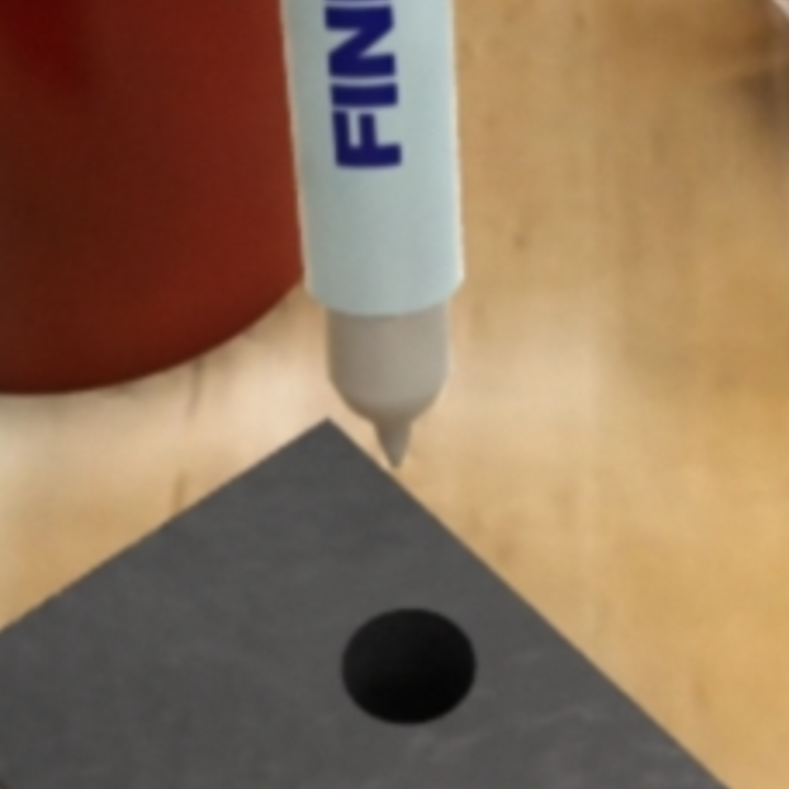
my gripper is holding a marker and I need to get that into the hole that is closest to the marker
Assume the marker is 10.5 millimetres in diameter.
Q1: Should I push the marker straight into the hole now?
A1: No. Tilt the marker's rear end 19° nearer to the camera, pivoting on its leading end. Then guide it straight in.
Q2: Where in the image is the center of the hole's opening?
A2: (408, 665)
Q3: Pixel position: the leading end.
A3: (396, 465)
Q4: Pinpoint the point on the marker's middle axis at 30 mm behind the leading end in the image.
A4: (370, 62)
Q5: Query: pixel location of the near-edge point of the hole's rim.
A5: (411, 724)
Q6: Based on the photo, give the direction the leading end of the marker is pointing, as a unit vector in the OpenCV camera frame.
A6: [0.02, 0.87, 0.50]
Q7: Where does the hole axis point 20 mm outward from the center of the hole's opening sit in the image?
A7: (403, 521)
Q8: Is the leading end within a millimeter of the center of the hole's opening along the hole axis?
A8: No
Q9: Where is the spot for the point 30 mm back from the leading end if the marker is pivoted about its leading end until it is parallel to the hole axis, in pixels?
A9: (382, 148)
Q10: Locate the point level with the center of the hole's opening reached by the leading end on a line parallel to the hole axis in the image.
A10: (404, 668)
